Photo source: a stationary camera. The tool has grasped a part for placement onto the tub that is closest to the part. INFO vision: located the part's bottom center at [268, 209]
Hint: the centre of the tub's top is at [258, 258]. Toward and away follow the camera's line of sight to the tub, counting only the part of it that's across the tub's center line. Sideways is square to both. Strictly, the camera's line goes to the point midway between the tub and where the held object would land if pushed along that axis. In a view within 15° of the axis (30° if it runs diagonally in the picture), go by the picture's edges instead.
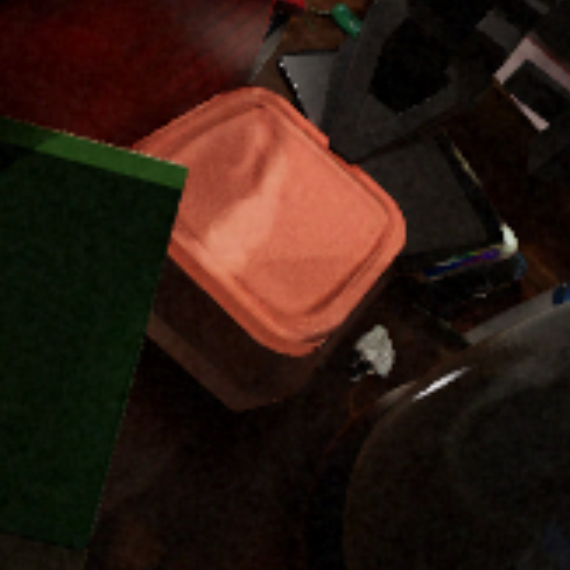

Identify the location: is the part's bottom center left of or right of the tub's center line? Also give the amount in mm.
Left, 5.2 mm

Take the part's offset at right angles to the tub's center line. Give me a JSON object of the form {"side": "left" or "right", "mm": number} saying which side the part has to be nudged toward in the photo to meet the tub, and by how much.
{"side": "right", "mm": 5.2}

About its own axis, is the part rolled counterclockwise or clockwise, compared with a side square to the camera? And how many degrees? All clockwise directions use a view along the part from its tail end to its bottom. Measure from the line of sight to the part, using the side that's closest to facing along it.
Clockwise, 7.3 deg

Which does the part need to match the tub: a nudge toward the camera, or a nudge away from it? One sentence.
It needs a nudge toward the camera.

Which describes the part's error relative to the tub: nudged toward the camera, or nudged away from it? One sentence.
It's nudged away from the camera.

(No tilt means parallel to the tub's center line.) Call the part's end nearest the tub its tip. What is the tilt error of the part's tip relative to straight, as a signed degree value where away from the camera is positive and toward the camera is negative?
-9.8°

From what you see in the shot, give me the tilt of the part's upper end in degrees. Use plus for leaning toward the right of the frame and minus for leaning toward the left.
10.0°
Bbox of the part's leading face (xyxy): [89, 82, 412, 379]
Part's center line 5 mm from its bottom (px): [273, 202]
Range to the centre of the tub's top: 30.1 cm
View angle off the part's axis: 47.5 deg

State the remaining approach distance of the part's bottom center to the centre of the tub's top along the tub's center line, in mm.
Hard to tell from this far: roughly 0 to 31 mm. A closer look would settle it.
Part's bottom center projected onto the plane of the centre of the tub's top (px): [258, 231]
